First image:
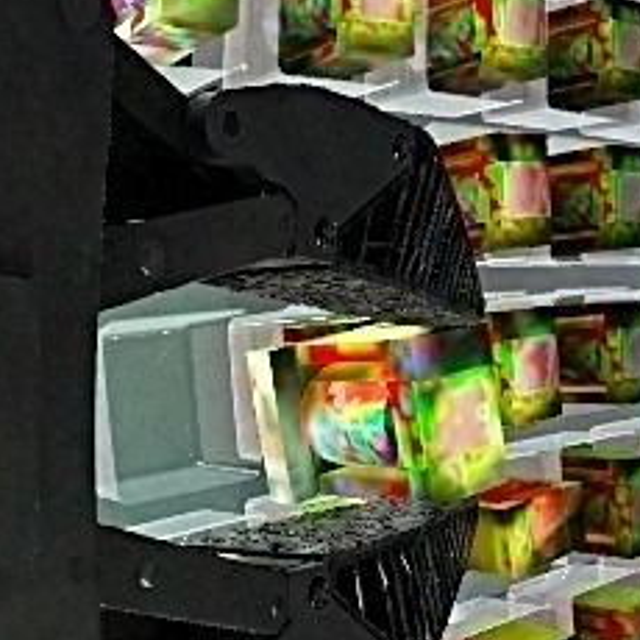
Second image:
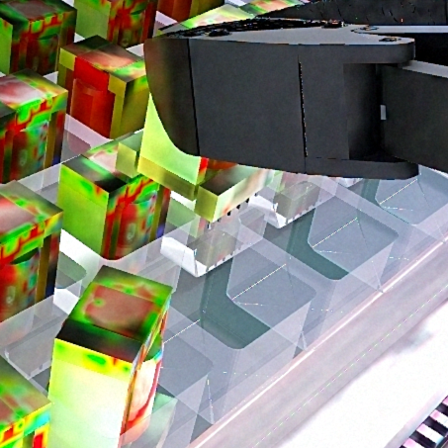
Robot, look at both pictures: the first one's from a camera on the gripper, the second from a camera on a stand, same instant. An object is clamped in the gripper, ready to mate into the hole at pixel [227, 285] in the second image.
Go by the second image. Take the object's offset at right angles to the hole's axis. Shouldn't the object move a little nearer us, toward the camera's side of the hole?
Yes

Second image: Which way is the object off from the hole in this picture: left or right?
left

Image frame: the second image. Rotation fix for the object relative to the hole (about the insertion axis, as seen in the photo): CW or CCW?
CW

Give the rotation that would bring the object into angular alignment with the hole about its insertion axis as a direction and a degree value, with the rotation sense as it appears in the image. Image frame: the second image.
clockwise 5 deg
